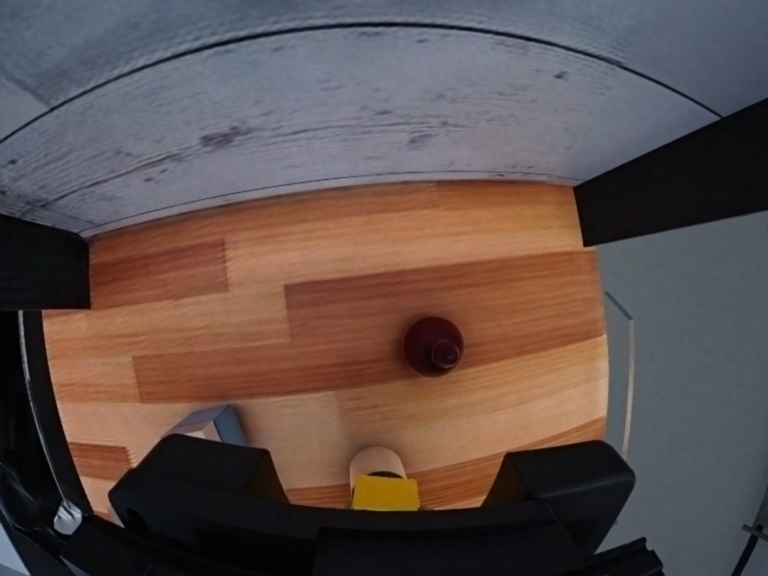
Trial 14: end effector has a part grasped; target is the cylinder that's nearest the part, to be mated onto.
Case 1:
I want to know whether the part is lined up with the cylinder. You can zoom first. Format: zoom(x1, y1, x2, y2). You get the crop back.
zoom(300, 440, 430, 570)
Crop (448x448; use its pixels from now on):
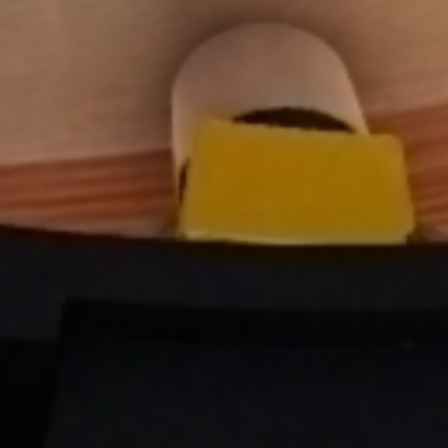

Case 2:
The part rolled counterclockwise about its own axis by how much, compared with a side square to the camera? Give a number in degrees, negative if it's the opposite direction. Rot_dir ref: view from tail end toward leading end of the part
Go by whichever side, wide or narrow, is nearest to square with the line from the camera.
-6

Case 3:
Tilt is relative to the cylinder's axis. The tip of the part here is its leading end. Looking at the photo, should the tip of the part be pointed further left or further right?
It should be pointed further left.

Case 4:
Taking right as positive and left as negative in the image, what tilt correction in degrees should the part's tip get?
-7°

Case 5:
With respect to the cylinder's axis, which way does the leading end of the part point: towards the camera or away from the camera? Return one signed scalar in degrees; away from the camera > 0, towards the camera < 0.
2

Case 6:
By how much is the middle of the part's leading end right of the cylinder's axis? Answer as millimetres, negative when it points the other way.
0.4

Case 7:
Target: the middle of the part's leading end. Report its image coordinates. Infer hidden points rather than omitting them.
[287, 210]

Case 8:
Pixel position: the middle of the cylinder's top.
[279, 189]

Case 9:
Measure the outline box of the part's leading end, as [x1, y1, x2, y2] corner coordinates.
[179, 116, 401, 293]

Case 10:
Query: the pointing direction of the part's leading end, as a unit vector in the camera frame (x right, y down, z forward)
[0.00, 0.04, 1.00]

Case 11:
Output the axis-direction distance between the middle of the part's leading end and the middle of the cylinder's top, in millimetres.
6.5 mm

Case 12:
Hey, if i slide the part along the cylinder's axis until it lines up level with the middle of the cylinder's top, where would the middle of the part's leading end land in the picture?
[282, 187]
